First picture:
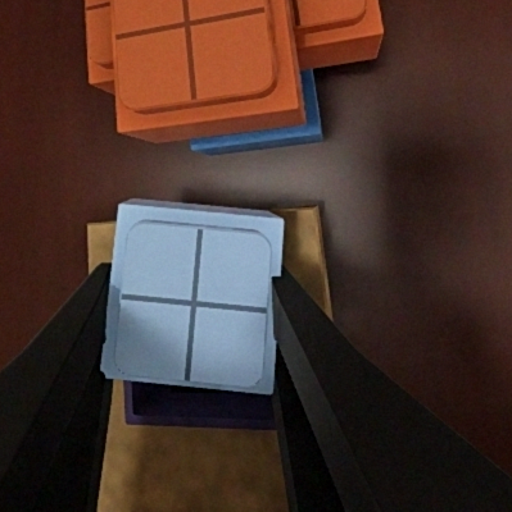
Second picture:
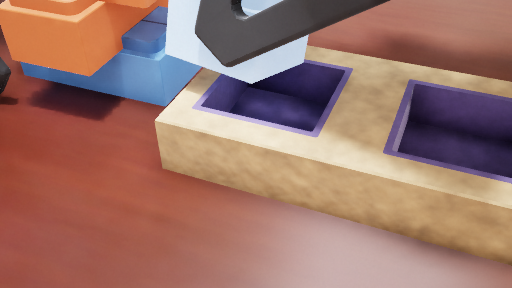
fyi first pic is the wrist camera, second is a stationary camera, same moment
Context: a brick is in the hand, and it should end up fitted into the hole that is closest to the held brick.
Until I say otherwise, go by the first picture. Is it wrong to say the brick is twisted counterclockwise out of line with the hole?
Yes

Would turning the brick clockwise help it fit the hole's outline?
No.

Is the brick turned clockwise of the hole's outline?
Yes.

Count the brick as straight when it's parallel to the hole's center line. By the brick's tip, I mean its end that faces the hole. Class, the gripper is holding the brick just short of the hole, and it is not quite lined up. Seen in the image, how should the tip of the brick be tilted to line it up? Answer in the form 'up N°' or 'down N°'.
down 2°

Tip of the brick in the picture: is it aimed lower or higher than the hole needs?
higher

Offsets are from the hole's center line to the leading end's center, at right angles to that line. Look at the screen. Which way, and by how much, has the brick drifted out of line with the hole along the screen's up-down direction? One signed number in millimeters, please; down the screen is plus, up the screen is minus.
-14.0 mm

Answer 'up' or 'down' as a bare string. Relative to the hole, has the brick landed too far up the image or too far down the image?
up

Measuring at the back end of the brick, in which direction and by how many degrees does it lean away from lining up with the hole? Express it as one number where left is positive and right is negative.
-16°

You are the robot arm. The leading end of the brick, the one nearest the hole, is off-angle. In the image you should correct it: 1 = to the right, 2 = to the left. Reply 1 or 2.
1

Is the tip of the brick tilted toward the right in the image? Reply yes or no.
no
